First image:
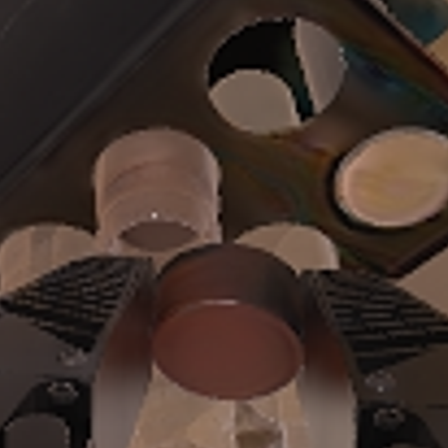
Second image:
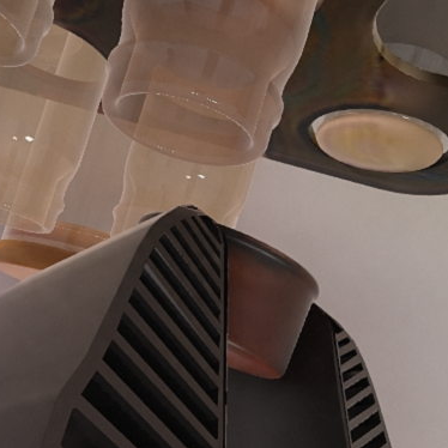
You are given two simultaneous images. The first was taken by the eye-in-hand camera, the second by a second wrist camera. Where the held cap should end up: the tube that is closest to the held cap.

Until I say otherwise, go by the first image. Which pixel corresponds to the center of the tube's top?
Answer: (159, 258)

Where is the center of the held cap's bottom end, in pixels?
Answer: (229, 296)

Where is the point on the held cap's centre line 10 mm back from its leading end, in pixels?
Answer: (227, 334)

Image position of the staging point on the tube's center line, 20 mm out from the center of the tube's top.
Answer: (162, 327)

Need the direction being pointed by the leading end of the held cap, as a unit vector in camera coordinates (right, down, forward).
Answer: [0.14, -0.60, 0.79]

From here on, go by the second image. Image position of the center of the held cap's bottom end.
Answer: (227, 257)

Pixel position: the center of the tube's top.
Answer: (181, 133)

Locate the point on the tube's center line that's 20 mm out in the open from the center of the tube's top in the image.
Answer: (144, 257)

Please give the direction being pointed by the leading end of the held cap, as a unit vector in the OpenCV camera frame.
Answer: [0.40, -0.90, 0.17]

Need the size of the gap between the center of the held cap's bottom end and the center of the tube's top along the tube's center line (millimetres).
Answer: 15.1

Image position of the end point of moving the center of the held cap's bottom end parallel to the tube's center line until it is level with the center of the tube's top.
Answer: (251, 170)

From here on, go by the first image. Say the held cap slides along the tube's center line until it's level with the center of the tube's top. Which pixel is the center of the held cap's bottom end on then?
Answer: (223, 245)

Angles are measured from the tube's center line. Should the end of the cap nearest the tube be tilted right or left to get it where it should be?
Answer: left

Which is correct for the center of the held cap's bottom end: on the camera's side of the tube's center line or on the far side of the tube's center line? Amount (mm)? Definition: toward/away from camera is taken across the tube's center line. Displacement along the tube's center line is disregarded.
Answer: 2.6 mm to the camera's side

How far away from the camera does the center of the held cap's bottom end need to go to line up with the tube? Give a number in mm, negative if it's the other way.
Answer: +2.6

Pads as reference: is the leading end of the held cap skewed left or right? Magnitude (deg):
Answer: 1.0° right

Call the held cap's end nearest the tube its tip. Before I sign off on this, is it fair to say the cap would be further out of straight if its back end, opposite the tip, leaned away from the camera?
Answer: Yes

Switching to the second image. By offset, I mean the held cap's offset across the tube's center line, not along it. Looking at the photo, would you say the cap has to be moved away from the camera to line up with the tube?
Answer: No

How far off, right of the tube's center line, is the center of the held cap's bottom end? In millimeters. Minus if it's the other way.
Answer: +12.2

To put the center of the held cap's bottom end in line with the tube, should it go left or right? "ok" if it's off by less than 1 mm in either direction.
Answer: left
